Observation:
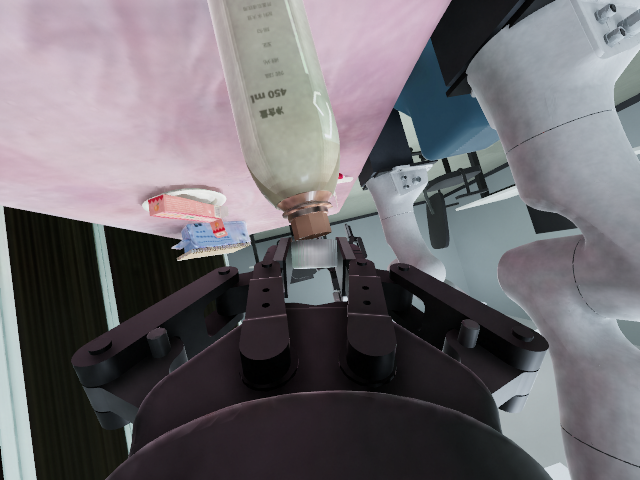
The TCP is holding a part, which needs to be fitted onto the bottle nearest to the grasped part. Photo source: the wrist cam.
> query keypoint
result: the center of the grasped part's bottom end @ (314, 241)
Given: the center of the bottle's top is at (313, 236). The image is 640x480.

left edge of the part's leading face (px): (291, 242)
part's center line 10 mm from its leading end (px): (314, 257)
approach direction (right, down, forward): [-0.24, -0.97, 0.09]
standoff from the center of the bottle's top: 3.0 mm
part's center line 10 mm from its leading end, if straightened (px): (318, 257)
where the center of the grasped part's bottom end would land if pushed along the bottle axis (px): (313, 236)
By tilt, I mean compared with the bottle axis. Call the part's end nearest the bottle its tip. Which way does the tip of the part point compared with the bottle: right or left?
Right
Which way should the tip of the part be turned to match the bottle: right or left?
Left
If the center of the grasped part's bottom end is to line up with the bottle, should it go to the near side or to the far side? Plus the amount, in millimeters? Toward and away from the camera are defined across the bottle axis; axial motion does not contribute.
Can't tell exactly from this view: probably between 6.0 mm to the near side and 17.0 mm to the far side. A closer look or another angle would help.
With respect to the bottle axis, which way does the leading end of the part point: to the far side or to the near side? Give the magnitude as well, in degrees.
0°
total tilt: 12°
